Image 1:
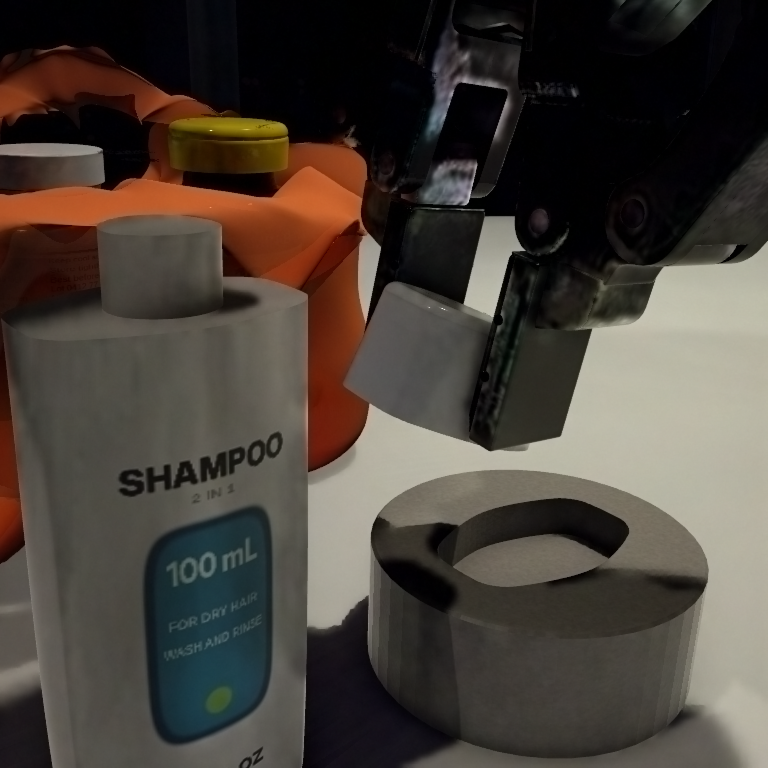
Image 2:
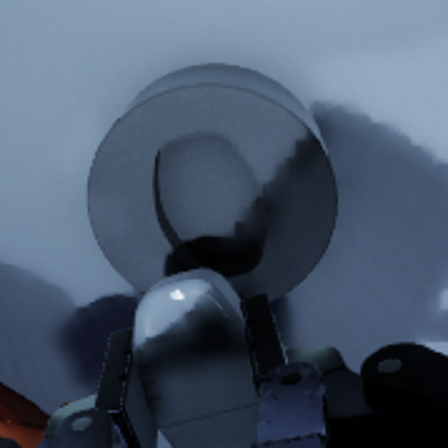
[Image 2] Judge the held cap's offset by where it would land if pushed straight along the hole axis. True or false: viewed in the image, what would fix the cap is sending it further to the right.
False

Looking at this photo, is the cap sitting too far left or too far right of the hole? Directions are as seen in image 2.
It's sitting too far right.

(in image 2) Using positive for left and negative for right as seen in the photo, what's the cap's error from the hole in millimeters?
-3.9 mm

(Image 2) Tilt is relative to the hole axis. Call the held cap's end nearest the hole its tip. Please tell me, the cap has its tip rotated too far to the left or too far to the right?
Too far to the right.

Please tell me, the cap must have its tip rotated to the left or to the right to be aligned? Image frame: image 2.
To the left.

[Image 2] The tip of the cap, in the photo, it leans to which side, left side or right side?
right

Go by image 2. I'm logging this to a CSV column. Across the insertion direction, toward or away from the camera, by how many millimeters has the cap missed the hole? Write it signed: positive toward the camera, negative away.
-27.0

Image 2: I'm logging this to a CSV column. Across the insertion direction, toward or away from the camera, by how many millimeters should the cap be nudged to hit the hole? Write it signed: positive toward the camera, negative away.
27.0

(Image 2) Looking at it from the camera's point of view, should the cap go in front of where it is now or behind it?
front

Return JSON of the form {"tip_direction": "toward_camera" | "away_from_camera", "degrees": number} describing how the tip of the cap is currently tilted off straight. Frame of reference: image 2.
{"tip_direction": "away_from_camera", "degrees": 23.8}

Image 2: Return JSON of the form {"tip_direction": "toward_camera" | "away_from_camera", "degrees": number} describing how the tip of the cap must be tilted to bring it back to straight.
{"tip_direction": "toward_camera", "degrees": 23.8}

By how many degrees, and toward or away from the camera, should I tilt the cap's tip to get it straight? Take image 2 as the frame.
23.8 degrees, toward the camera.
